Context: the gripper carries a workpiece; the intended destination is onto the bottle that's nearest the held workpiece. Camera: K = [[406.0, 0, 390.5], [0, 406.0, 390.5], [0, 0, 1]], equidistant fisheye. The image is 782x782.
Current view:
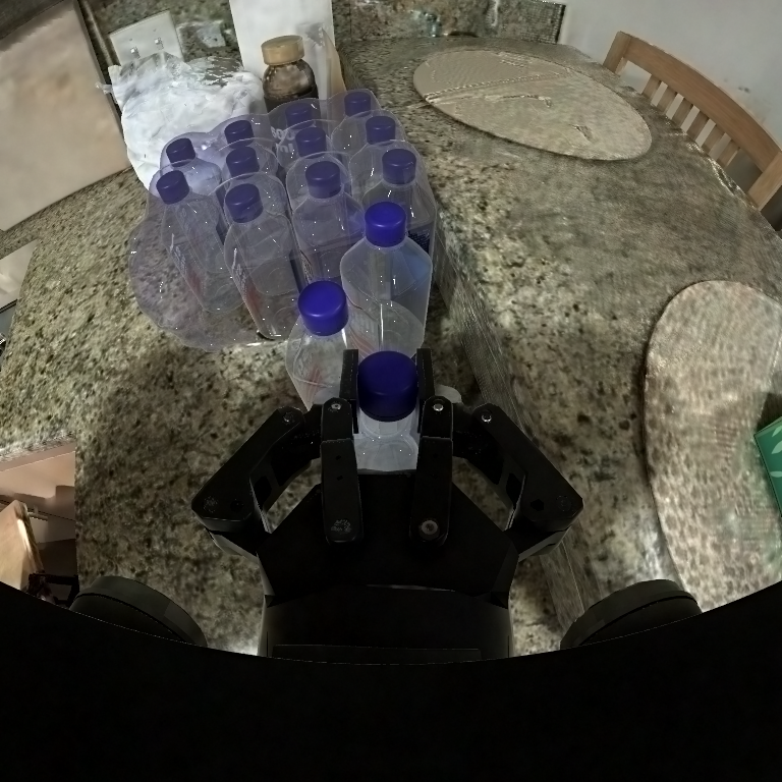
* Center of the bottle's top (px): (384, 402)
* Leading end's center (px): (387, 398)
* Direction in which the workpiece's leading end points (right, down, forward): [0.01, 0.64, 0.77]
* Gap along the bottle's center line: 6.2 mm
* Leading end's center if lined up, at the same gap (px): (384, 397)

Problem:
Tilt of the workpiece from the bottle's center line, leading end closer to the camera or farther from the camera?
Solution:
Closer

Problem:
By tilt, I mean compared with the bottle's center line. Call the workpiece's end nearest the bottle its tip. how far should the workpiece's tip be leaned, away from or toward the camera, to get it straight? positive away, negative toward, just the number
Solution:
+16°

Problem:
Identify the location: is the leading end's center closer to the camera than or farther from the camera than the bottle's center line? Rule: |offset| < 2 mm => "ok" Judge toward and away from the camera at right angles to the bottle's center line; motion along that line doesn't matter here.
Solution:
ok
